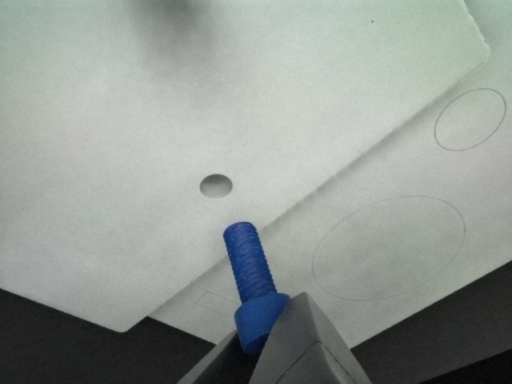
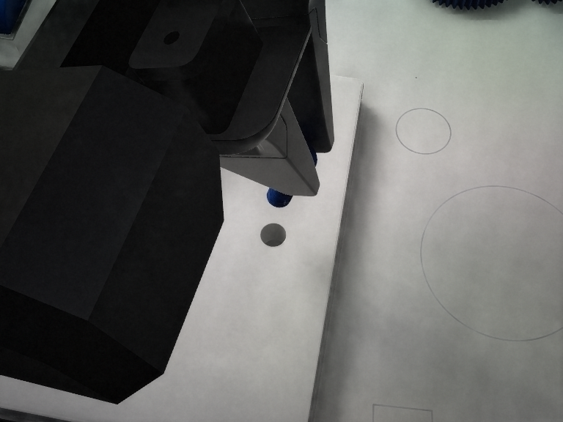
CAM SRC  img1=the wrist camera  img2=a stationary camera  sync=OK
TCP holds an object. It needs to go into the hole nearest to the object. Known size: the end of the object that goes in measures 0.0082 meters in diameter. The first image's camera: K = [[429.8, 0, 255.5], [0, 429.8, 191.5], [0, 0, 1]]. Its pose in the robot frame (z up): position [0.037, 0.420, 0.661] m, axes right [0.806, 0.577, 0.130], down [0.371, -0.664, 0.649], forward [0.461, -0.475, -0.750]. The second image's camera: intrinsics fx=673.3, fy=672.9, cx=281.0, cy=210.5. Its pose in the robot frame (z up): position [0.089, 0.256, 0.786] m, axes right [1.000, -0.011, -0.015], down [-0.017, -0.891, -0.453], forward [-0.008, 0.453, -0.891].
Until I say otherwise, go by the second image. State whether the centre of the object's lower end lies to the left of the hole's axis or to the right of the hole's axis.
right

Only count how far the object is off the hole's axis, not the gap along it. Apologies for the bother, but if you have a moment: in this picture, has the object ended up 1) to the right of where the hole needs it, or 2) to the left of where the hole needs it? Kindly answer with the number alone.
1

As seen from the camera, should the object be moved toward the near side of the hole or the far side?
near

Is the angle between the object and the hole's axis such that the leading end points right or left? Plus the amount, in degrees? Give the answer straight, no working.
left, 12.5°

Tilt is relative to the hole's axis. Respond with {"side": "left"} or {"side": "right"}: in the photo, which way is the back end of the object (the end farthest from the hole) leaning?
{"side": "right"}
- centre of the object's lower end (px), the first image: (239, 231)
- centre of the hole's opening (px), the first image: (216, 187)
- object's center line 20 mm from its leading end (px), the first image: (263, 306)
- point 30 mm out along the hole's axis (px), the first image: (224, 271)
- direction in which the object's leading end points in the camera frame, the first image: [-0.28, -0.74, 0.61]
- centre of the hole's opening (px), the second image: (273, 234)
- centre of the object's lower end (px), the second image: (278, 196)
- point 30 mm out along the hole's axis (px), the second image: (270, 195)
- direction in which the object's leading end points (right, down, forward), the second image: [-0.20, 0.41, 0.89]
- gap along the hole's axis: 2.01 cm
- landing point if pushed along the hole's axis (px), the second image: (279, 223)
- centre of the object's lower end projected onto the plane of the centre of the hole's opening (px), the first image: (232, 179)

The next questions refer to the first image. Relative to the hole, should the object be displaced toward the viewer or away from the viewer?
Away from the viewer

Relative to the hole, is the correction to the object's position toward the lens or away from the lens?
Away from the lens
